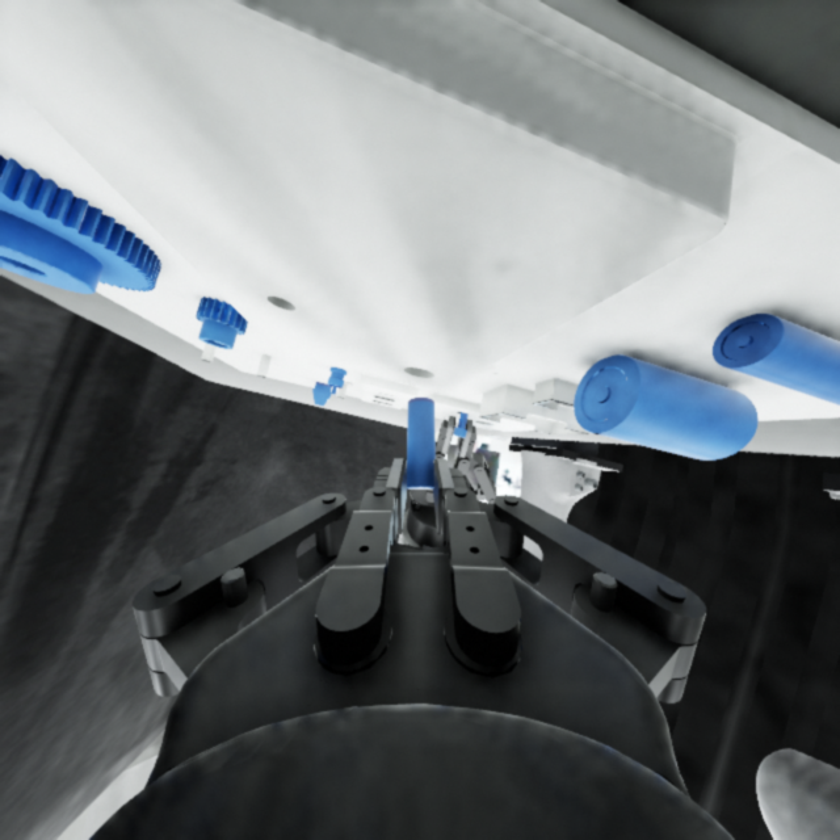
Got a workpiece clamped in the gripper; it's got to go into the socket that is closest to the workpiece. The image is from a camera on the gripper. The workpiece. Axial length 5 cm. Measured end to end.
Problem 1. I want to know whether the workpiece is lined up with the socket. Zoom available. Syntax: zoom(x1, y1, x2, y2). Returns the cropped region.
zoom(300, 330, 490, 520)
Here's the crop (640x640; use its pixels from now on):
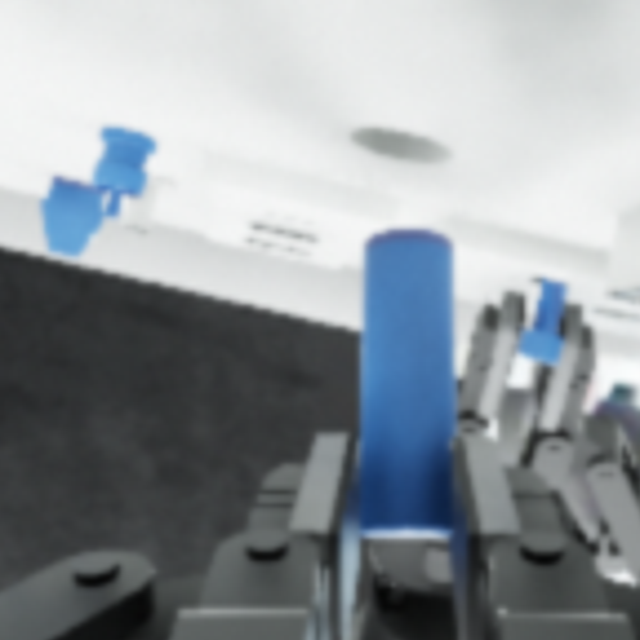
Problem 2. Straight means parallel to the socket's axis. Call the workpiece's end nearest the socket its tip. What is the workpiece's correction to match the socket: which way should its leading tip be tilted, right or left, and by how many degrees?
Right, 11 degrees
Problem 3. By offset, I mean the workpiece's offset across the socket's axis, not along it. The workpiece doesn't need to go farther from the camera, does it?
No, it doesn't.
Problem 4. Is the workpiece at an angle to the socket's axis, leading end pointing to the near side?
No
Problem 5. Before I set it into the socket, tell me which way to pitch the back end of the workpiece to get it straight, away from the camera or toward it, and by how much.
Away from the camera by 12°
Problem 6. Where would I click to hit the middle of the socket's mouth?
(401, 146)
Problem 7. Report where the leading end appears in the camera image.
(408, 243)
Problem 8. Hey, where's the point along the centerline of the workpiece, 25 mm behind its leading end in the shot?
(408, 382)
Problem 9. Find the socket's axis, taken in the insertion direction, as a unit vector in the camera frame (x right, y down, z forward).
[0.20, -0.97, 0.10]
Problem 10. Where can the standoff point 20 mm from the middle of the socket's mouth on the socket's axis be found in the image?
(376, 268)
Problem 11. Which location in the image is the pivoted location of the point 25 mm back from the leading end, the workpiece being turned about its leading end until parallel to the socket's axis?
(379, 382)
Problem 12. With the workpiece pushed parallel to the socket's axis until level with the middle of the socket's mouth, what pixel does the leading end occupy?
(422, 177)
